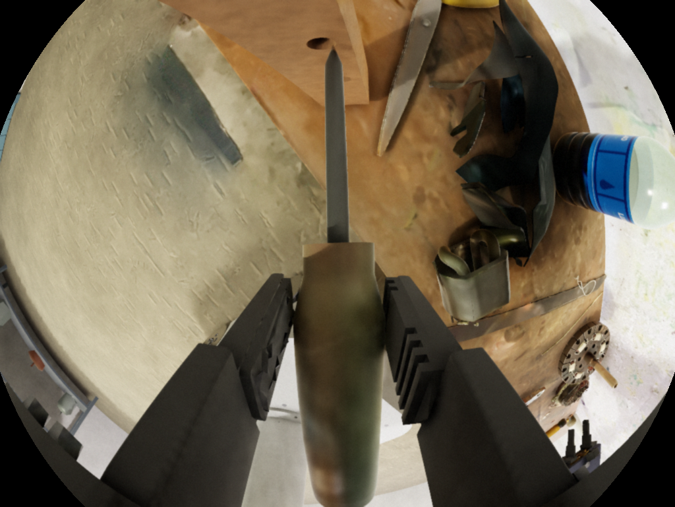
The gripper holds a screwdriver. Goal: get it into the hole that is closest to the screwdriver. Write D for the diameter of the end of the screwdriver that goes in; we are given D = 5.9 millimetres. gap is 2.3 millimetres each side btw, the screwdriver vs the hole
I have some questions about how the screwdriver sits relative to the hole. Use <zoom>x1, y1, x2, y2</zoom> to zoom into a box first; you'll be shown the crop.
<zoom>270, 30, 370, 130</zoom>
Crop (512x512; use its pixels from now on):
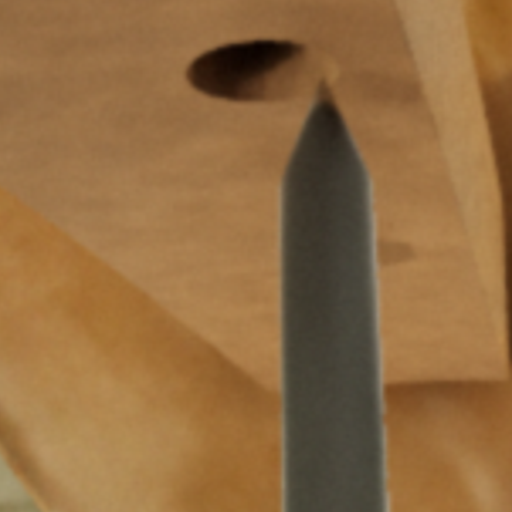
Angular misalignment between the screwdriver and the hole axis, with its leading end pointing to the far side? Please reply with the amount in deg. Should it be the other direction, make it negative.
21
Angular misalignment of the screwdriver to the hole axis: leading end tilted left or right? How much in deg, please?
0 degrees
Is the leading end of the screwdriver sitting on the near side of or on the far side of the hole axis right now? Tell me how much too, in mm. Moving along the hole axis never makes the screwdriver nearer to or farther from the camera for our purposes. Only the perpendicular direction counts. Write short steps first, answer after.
Leading end at [322, 74], hole at [262, 72]
Gap along the axis ≈ 0.2 mm
Pushed straight in, it lands at [322, 72]
Its miss has a component of 1.3 px to the far side
Scale that way ≈ 5.86 px/mm
Offset = 1.3 / 5.86 = 0.2 mm
Final answer: 0.2 mm to the far side
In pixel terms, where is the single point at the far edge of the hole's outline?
[264, 102]
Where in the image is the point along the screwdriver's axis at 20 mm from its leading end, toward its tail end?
[329, 271]
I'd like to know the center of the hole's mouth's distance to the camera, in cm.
9.9 cm
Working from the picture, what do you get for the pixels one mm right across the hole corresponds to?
14.5
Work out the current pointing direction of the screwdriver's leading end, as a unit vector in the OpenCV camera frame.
[-0.03, -1.00, 0.00]
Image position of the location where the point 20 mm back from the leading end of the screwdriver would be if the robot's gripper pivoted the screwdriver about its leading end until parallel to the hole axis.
[328, 321]
